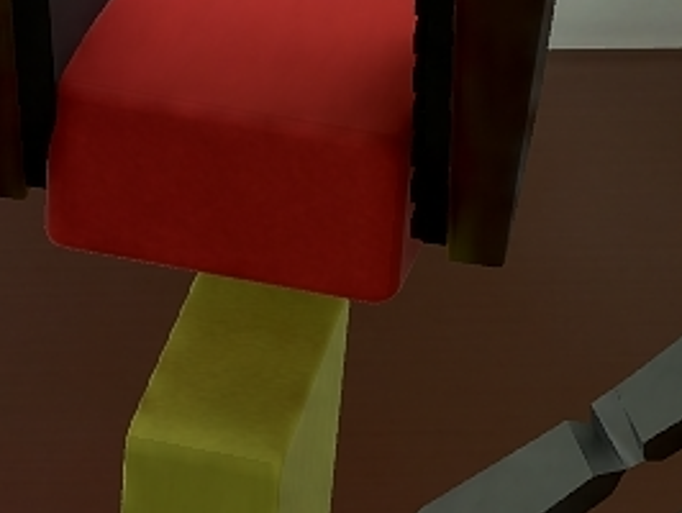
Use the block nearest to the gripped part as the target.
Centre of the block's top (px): (241, 351)
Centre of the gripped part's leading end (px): (261, 199)
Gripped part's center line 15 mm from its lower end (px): (271, 37)
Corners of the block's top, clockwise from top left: (203, 250), (354, 276), (283, 461), (122, 431)
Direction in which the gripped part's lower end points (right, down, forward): [-0.04, 0.88, 0.47]
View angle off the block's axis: 55°
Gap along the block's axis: 12.6 mm
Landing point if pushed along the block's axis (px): (252, 323)
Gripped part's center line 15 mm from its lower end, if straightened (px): (271, 45)
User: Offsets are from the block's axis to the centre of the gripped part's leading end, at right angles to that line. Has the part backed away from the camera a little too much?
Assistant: Yes
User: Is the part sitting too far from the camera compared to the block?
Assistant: Yes
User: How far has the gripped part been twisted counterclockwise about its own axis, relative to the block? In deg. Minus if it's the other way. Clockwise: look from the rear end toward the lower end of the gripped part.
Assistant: -2
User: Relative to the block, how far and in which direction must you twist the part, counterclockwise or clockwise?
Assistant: Twist it 2° counterclockwise.
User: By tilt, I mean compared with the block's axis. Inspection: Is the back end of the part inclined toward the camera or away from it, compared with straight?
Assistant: The back end is inclined 5° away from the camera.
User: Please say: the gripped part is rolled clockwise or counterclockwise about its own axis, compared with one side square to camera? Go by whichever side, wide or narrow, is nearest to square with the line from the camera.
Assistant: Clockwise
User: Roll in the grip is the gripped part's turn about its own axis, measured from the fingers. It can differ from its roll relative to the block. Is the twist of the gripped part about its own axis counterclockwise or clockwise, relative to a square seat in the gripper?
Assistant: Clockwise
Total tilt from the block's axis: 5°
